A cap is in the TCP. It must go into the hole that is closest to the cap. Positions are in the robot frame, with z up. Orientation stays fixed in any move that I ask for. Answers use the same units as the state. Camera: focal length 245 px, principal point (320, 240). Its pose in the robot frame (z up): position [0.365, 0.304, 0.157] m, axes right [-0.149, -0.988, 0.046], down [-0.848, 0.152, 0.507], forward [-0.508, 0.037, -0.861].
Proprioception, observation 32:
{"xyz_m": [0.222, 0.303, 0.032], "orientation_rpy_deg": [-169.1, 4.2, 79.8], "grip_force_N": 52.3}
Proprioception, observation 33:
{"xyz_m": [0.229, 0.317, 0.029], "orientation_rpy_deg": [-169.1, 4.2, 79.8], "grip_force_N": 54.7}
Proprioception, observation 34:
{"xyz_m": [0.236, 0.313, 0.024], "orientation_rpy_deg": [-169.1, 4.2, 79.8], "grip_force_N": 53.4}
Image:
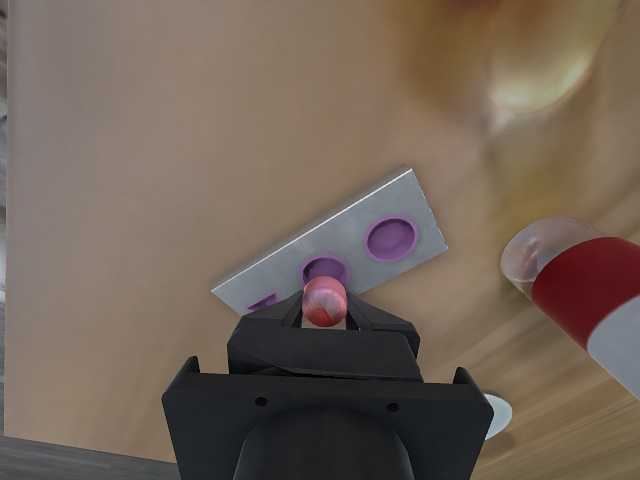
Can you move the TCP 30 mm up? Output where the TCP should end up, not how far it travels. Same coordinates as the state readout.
[0.236, 0.313, 0.054]
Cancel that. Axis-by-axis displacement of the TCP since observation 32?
[0.014, 0.010, -0.008]
